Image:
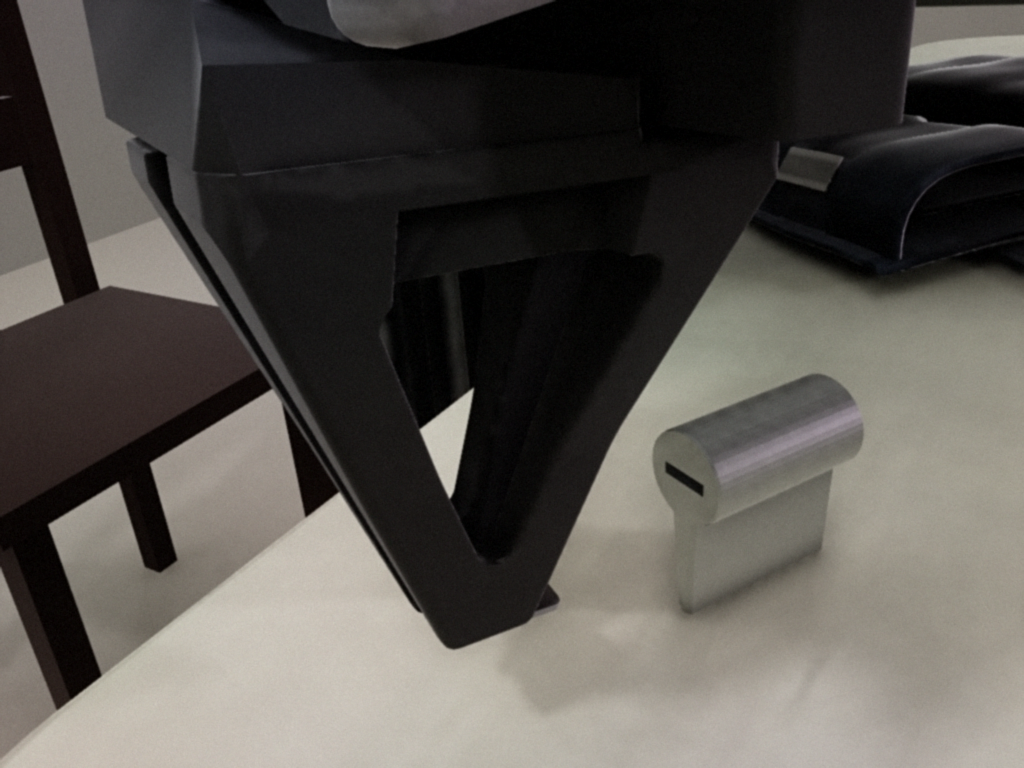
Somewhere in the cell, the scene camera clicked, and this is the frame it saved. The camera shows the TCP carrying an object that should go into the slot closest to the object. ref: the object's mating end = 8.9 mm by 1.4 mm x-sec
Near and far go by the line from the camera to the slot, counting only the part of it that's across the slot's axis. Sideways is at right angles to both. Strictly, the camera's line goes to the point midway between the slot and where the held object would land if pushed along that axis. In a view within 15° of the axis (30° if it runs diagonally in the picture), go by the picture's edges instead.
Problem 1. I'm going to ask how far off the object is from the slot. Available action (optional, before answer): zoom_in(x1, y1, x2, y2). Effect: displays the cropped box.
zoom_in(490, 390, 740, 640)
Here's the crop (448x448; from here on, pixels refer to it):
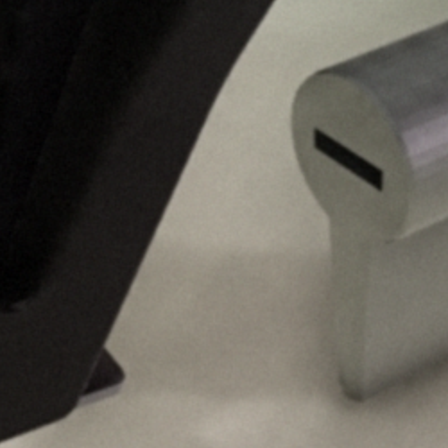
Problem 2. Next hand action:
Tilt the object's rear end 6° down in the image and 5° away from the camera, pivoting on its leading end. Turn it 13° counterclockwise, as seen from its rear end. Shift the object 7.3 mm up in the image and 5.8 mm toward the camera. Then slide it straight in.
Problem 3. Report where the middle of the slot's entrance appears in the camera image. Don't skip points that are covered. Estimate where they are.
x=347, y=158
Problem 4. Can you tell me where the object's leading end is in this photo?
x=105, y=352
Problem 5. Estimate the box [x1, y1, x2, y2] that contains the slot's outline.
[314, 127, 382, 192]
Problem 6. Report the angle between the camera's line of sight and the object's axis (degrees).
62°
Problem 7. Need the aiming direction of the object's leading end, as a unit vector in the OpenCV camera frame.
[0.87, -0.16, 0.47]
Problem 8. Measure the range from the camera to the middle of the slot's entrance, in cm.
16.2 cm
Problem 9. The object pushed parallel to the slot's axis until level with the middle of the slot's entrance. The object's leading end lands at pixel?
x=350, y=242
